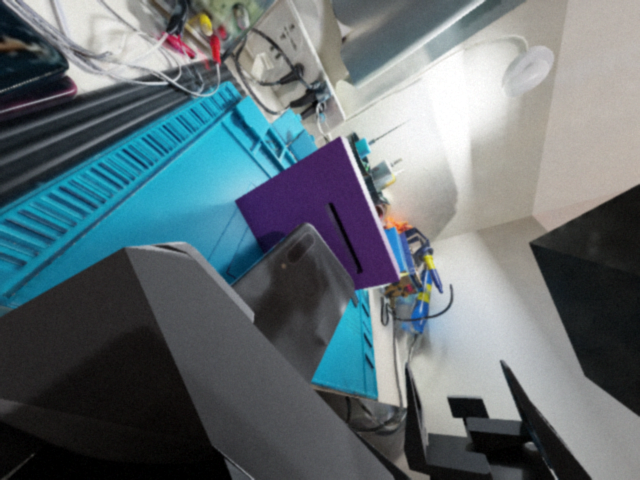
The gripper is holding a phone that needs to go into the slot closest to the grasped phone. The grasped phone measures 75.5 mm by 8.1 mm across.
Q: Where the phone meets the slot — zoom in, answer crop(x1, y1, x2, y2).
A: crop(180, 170, 410, 400)
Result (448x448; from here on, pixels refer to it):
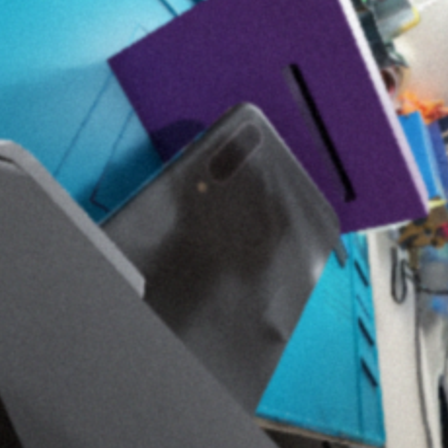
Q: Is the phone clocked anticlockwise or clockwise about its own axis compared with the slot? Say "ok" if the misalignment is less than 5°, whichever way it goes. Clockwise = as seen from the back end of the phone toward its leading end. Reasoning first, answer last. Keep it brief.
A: Across its leading end, its midline runs from x=250, y=104 to x=335, y=218
Matched to the slot, that would run from x=258, y=101 to x=327, y=219
So it's rolled about 8° anticlockwise
Answer: Anticlockwise
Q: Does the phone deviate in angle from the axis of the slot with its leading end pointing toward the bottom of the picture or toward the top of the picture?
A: Up
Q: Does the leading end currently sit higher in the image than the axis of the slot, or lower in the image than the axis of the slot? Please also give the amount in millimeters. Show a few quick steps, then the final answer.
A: Leading end at x=294, y=164, slot at x=320, y=135
Gap along the axis ≈ 23.6 mm
Pushed straight in, it lands at x=307, y=144
Its miss has a component of 10.0 px toward the bottom of the picture
Scale that way ≈ 1.86 px/mm
Offset = 10.0 / 1.86 = 5.4 mm
Answer: Lower, 5.4 mm
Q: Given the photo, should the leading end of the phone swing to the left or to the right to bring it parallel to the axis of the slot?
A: Left
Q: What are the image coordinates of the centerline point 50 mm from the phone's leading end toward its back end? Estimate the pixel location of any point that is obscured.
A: x=234, y=246
